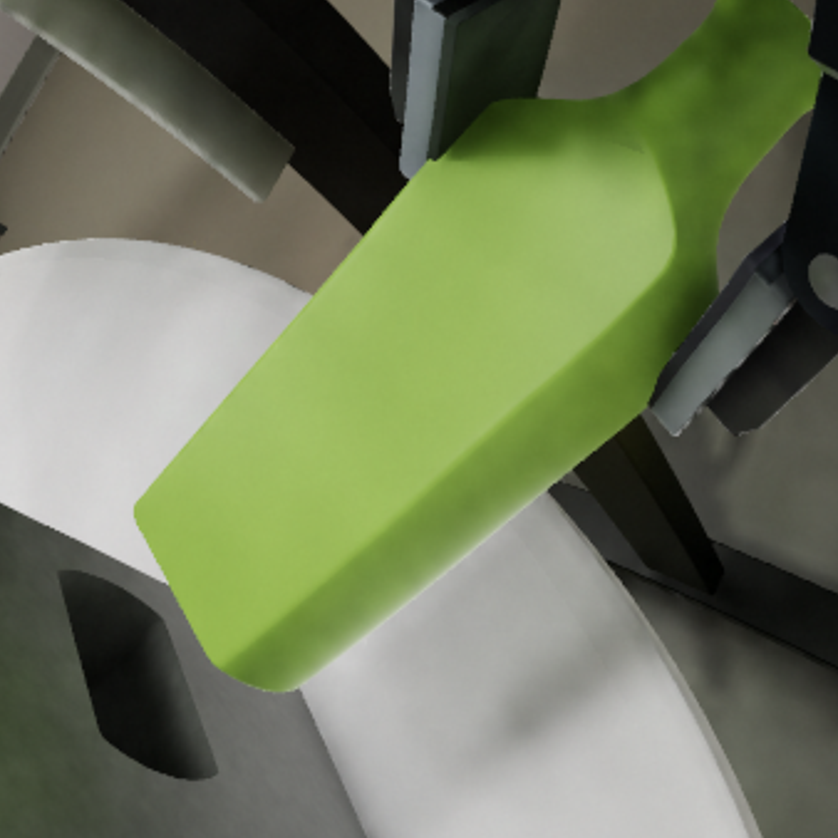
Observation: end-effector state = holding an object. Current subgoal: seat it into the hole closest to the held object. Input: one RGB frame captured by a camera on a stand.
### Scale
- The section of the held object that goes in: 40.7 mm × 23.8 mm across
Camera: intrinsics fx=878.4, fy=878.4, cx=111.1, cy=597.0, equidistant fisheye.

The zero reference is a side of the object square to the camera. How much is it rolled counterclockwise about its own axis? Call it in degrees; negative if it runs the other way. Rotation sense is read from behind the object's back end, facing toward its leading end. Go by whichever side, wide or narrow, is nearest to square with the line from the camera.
-30
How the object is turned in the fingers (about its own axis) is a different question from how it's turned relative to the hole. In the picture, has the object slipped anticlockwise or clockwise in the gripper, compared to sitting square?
clockwise
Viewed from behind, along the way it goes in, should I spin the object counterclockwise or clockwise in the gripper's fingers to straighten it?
counterclockwise
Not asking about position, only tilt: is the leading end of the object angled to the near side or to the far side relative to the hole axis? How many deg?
Far side, 4 degrees
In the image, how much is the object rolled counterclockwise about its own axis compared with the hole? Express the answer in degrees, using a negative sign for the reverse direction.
14
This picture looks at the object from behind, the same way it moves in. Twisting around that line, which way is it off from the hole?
Counterclockwise.
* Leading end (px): (217, 595)
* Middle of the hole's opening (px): (136, 669)
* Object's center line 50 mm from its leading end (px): (456, 365)
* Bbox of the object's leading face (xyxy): [130, 503, 300, 696]
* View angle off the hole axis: 62 degrees
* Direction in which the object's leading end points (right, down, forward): [-0.61, 0.62, 0.50]
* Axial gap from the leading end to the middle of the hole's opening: 19 mm
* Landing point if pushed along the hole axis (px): (135, 671)
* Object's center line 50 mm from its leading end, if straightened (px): (457, 366)
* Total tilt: 4 degrees
